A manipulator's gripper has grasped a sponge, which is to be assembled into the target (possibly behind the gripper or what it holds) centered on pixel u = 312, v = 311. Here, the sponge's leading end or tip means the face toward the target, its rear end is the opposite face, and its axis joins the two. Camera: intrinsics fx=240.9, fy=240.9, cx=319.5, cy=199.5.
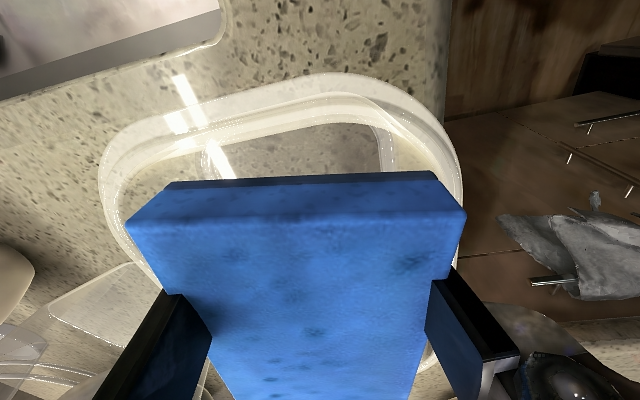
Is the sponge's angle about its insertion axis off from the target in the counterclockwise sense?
No.
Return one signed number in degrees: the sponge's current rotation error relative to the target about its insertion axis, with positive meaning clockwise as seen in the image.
10
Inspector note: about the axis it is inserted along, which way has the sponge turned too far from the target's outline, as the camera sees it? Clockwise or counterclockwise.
clockwise
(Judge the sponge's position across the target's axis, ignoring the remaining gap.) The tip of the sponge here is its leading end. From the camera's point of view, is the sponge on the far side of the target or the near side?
The near side
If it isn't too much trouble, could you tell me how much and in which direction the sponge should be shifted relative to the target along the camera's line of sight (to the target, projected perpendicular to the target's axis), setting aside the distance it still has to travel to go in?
24.9 mm away from the camera
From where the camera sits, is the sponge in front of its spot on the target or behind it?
in front
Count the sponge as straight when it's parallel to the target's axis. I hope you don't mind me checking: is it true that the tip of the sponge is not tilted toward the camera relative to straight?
Yes
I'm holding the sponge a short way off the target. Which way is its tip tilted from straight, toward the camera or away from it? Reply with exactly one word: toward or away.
away
